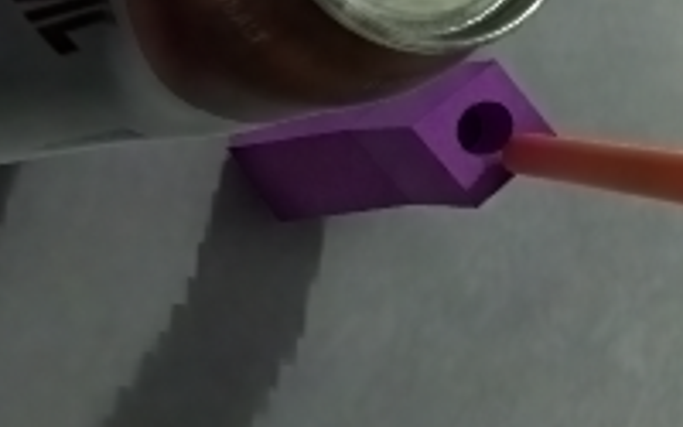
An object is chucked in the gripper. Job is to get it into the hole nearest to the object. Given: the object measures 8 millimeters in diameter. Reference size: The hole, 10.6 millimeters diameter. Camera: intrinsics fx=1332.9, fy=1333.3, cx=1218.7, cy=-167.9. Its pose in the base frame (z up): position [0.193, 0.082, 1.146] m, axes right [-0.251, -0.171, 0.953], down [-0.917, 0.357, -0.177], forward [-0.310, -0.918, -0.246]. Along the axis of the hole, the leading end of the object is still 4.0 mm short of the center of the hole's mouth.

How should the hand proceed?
Tilt the object's back end 3° up in the image and 5° away from the camera, pivoting on its leading end. Move the object 5.0 mm up in the image and 5.9 mm towards the camera. Then guide it straight in.
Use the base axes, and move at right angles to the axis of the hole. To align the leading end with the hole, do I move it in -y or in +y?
+y
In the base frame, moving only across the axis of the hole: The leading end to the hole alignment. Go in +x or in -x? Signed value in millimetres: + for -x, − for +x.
-7.3
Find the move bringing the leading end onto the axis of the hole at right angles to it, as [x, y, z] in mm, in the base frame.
[7.3, 1.7, -1.8]
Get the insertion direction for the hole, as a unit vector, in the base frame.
[-0.14, -0.38, -0.91]
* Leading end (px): [522, 153]
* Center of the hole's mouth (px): [485, 128]
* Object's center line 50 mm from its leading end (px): [625, 169]
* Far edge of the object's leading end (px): [544, 153]
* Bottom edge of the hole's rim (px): [482, 156]
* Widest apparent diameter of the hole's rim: 59 px
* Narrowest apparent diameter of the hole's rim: 53 px
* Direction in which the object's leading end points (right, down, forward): [-0.71, 0.11, 0.69]
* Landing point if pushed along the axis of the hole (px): [513, 153]
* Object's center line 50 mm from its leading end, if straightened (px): [651, 153]
